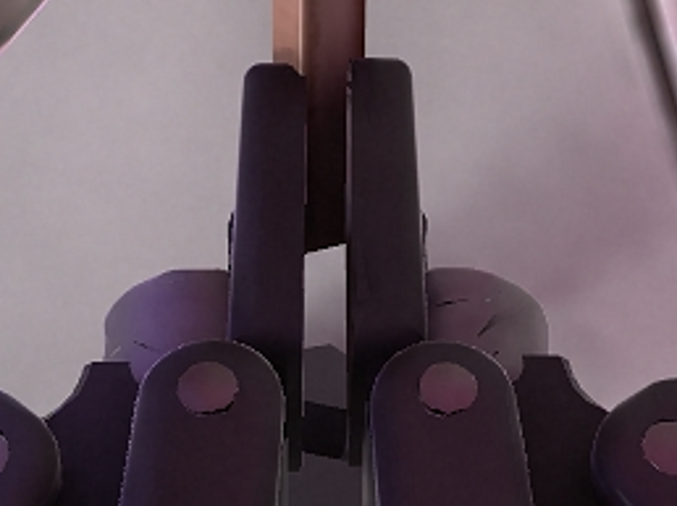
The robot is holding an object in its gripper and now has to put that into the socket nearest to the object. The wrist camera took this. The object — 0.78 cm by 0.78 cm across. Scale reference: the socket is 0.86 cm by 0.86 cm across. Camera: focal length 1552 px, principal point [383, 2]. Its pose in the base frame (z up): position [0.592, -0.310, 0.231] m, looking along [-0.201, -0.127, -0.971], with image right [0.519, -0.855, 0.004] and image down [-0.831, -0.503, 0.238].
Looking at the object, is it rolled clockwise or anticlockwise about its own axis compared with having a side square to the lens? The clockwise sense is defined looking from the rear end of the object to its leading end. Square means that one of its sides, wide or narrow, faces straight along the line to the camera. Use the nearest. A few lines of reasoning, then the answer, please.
Across its leading end, its midline runs from [285, 241] to [348, 226]
Square to the camera, that would run from [282, 234] to [351, 234]
So it's rolled about 27° anticlockwise
Answer: Anticlockwise
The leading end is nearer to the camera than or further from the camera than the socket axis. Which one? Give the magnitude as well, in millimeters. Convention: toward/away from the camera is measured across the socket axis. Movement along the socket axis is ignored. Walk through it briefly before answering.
Leading end at [317, 234], socket at [318, 428]
Gap along the axis ≈ 32.7 mm
Pushed straight in, it lands at [264, 436]
Its miss has a component of 21.8 px nearer to the camera
Scale that way ≈ 5.99 px/mm
Offset = 21.8 / 5.99 = 3.6 mm
Answer: 3.6 mm nearer
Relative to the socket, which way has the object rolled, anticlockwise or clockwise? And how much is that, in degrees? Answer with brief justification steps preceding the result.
Across its leading end, its midline runs from [285, 241] to [348, 226]
Matched to the socket, that would run from [282, 232] to [351, 235]
So it's rolled about 31° anticlockwise
Answer: 31 degrees anticlockwise
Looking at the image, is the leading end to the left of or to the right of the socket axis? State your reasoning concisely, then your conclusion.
Leading end at [317, 234], socket at [318, 428]
Gap along the axis ≈ 32.7 mm
Pushed straight in, it lands at [264, 436]
Its miss has a component of 49.8 px to the left
Scale that way ≈ 8.06 px/mm
Offset = 49.8 / 8.06 = 6.2 mm
Answer: Left
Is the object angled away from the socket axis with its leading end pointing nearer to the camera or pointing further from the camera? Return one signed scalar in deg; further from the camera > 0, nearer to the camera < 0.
-8
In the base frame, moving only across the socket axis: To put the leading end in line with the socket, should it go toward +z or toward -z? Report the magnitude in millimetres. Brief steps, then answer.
Move to the right ≈ 6.2 mm, along [0.29, -0.95, 0.08]
Move further from the camera ≈ 3.6 mm, along [0.30, 0.01, -0.95]
z: 6.2 × 0.08 + 3.6 × -0.95 = -2.9 mm
Answer: 2.9 mm -z
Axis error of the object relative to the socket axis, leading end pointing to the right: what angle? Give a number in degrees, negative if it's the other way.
13
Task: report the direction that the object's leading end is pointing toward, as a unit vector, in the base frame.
[-0.86, -0.50, -0.13]
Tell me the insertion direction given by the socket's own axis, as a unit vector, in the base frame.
[-0.91, -0.30, -0.29]
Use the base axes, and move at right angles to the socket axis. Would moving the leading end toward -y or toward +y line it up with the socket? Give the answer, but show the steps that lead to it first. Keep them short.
Move to the right ≈ 6.2 mm, along [0.29, -0.95, 0.08]
Move further from the camera ≈ 3.6 mm, along [0.30, 0.01, -0.95]
y: 6.2 × -0.95 + 3.6 × 0.01 = -5.9 mm
Answer: -y
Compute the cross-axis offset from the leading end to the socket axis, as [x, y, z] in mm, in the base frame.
[2.9, -5.9, -3.0]
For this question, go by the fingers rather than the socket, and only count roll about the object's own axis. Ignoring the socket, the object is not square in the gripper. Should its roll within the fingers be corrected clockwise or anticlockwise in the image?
Clockwise
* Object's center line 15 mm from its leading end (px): [318, 113]
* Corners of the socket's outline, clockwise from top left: [288, 397], [354, 411], [349, 461], [280, 447]
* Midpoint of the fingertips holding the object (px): [325, 125]
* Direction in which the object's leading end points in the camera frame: [-0.02, 0.93, 0.36]
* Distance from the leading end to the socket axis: 7.2 mm
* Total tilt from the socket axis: 15 degrees
